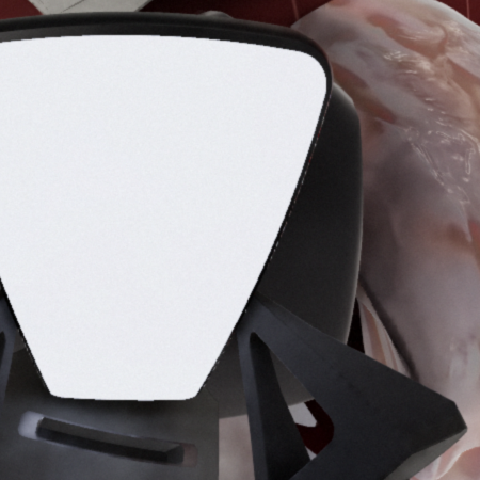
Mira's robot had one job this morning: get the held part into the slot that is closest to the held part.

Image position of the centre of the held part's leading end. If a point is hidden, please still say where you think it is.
(123, 393)
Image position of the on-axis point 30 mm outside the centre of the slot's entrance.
(135, 429)
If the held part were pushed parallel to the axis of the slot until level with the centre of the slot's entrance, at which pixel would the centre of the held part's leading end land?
(117, 399)
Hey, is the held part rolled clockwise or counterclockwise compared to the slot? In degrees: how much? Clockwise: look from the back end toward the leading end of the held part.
counterclockwise, 5.8°
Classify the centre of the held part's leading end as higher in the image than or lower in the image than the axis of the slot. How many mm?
higher, 24.6 mm
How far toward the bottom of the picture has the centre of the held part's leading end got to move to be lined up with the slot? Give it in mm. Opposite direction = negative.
24.6
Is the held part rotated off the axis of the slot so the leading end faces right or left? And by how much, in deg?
right, 17.5°
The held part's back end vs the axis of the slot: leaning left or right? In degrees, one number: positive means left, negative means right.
17.5
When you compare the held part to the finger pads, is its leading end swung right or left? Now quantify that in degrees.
right, 1.1°
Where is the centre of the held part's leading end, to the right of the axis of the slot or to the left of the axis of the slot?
right
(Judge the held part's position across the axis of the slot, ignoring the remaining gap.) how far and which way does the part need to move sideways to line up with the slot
2.2 mm left
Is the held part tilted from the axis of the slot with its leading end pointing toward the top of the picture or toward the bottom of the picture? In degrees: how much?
up, 0.9°
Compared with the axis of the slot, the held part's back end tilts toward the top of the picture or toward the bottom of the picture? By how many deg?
down, 0.9°
